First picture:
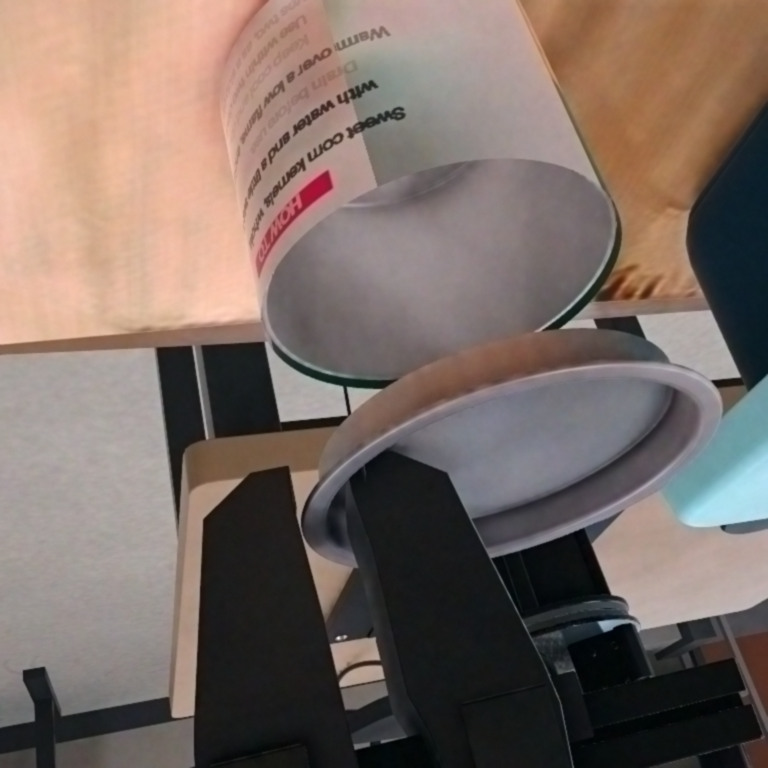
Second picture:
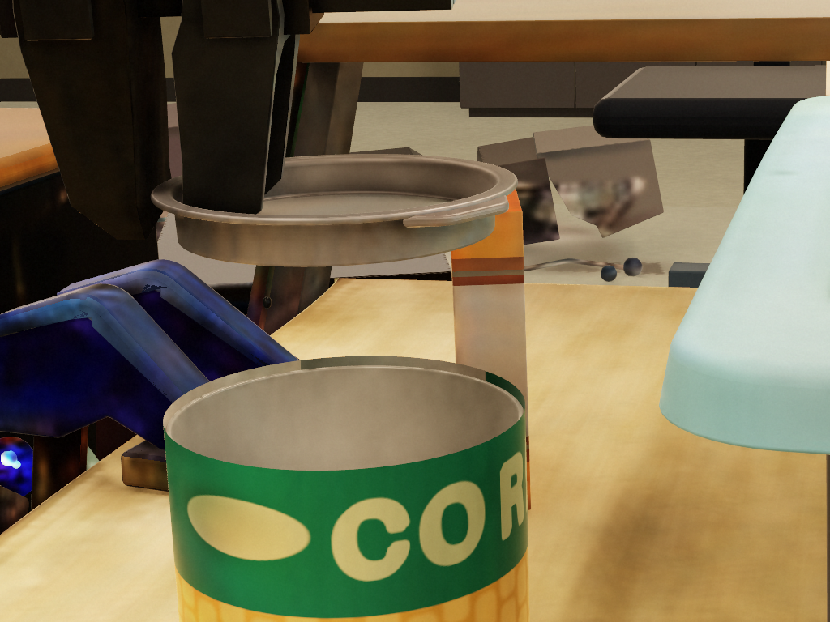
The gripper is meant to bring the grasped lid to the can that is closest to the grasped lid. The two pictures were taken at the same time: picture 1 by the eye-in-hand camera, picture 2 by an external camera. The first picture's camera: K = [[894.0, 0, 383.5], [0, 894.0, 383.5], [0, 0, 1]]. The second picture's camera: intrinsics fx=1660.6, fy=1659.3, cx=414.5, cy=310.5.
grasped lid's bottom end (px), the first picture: [494, 435]
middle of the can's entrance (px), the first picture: [441, 283]
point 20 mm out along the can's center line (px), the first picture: [471, 378]
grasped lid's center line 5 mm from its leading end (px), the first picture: [503, 463]
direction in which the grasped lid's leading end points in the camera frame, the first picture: [-0.23, -0.84, 0.49]
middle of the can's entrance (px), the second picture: [345, 417]
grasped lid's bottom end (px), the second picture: [336, 231]
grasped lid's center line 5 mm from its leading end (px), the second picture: [334, 204]
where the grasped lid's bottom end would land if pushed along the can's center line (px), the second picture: [345, 408]
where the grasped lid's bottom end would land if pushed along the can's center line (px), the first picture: [439, 267]

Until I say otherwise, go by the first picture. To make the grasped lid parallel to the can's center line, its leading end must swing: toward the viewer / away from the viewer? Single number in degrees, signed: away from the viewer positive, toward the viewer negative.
-1

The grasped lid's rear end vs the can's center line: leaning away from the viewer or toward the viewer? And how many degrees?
1° toward

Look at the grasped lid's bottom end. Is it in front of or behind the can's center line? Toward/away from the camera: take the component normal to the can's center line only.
in front

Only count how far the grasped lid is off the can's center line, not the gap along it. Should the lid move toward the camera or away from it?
away
